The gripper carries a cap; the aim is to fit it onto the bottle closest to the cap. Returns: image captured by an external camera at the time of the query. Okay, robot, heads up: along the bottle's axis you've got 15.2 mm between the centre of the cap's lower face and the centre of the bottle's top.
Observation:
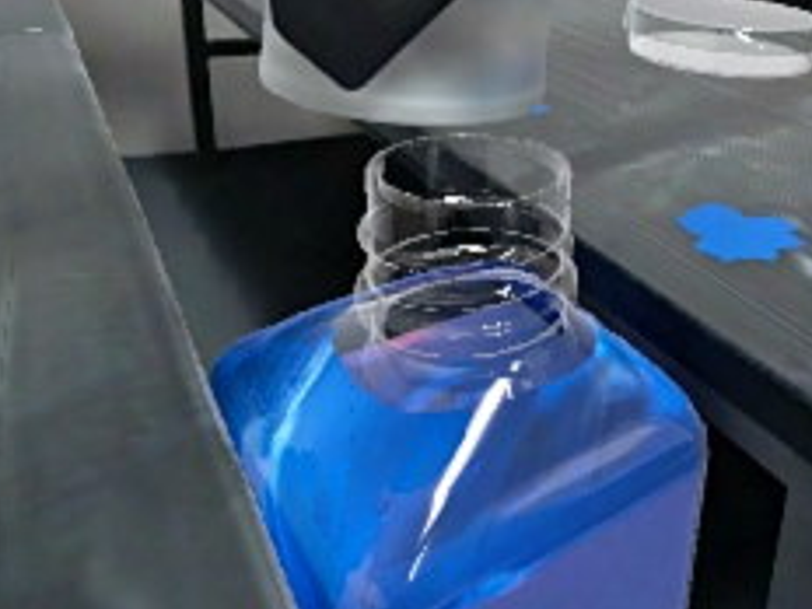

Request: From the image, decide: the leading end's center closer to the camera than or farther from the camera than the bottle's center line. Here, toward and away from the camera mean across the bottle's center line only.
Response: Closer

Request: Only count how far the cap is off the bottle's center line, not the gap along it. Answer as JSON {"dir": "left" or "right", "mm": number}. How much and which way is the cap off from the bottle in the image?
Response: {"dir": "left", "mm": 9.5}

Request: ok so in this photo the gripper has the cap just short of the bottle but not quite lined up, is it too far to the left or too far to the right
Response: too far to the left

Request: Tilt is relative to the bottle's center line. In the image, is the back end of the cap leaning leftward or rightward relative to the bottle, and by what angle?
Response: Rightward, 5°

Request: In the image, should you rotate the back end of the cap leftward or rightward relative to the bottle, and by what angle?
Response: Leftward, 5°
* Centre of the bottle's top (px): (471, 164)
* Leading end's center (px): (409, 84)
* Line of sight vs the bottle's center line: 69°
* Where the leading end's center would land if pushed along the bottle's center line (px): (410, 176)
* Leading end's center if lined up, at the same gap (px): (472, 77)
